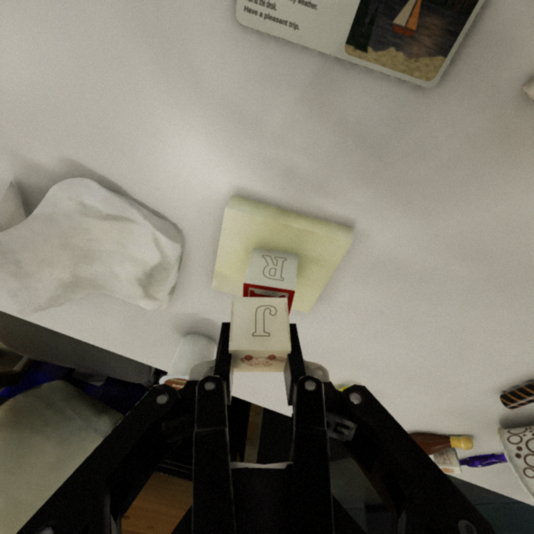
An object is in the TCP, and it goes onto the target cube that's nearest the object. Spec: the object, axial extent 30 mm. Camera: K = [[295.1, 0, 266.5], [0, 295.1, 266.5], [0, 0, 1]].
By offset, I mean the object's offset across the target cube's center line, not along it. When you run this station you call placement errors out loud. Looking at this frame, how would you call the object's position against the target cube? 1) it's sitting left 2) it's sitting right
1

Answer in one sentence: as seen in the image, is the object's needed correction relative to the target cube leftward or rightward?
Its needed correction is rightward.

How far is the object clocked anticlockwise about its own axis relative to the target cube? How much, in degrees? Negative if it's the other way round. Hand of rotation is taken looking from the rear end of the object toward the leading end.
2

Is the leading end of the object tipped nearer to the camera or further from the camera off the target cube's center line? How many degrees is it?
Nearer, 4 degrees

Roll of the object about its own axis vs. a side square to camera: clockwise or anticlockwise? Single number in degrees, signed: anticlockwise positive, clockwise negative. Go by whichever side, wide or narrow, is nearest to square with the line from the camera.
-2

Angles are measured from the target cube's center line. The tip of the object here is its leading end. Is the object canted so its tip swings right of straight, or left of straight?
Left

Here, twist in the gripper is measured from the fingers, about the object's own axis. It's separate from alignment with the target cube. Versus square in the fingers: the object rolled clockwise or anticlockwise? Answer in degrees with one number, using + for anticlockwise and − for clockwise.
0
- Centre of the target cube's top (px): (266, 302)
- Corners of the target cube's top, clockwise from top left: (243, 282), (295, 290), (288, 321), (241, 313)
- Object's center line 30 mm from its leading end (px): (259, 360)
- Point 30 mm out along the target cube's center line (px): (259, 347)
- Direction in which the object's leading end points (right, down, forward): [-0.02, -0.76, 0.64]

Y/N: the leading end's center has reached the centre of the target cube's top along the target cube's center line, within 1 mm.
No
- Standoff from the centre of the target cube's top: 6.2 mm
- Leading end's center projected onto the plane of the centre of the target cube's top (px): (260, 302)
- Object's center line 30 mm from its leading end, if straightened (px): (250, 358)
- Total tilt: 10 degrees
